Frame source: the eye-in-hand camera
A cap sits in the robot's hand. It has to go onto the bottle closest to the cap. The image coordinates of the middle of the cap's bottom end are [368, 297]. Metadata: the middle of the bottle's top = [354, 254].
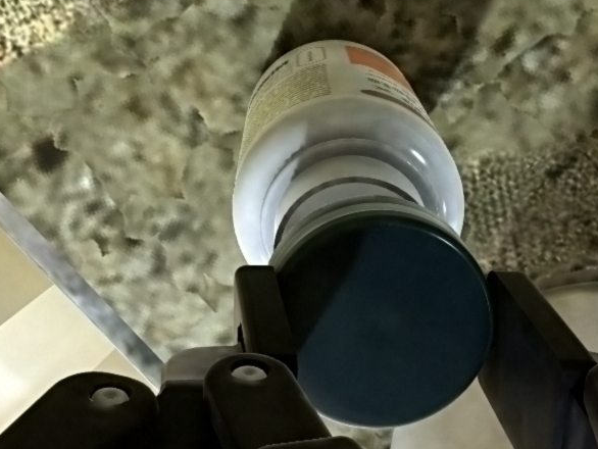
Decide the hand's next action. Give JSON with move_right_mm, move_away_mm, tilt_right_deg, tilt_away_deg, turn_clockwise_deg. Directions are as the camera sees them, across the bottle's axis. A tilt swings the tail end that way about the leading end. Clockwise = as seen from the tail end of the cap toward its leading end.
{"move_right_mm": -1.1, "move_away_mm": -5.3, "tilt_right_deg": -4, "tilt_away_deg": 2, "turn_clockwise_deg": 0}
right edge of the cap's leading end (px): [476, 277]
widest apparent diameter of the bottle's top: 165 px
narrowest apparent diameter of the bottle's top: 151 px
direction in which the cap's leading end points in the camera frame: [0.01, -0.23, 0.97]
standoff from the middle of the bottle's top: 8.9 mm
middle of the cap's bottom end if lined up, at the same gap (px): [358, 272]
